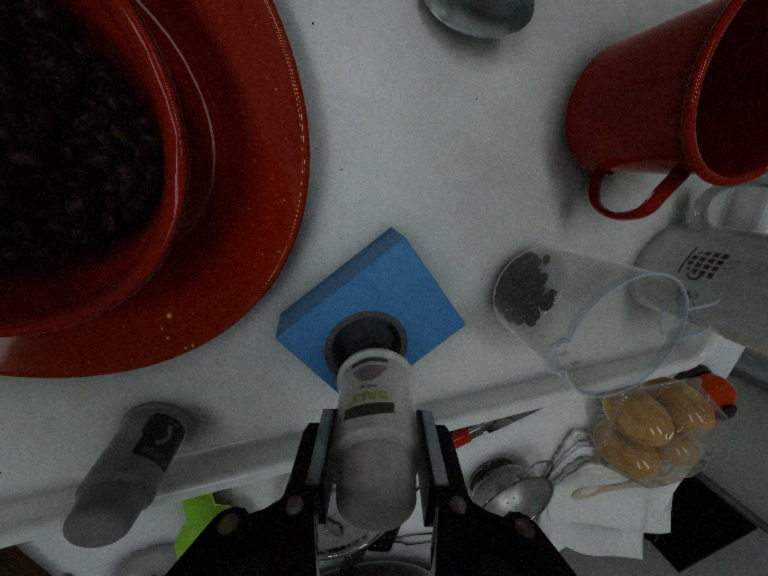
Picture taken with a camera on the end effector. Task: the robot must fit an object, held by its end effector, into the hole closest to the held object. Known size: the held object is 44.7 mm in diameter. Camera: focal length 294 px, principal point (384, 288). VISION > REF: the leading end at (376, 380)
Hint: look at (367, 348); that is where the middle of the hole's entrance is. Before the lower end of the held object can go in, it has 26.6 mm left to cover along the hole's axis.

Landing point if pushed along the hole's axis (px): (367, 354)
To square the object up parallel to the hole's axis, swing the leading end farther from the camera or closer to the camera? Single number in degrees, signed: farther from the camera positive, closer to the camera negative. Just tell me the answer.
-3
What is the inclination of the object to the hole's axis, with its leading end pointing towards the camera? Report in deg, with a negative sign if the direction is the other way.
-3
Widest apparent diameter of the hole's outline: 71 px
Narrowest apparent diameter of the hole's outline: 59 px
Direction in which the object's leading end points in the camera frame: [-0.03, -0.36, 0.93]
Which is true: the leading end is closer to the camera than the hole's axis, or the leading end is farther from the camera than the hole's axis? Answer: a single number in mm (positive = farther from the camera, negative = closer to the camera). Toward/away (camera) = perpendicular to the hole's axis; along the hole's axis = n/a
4.1
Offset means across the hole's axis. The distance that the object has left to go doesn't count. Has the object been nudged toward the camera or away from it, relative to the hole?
Away from it
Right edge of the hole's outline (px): (400, 337)
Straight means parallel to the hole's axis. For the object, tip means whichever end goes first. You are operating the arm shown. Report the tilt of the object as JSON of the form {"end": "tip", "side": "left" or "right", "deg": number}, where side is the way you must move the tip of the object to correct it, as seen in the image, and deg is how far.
{"end": "tip", "side": "left", "deg": 11}
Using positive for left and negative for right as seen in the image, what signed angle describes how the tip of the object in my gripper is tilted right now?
-11°
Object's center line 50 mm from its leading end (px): (376, 458)
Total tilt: 12 degrees
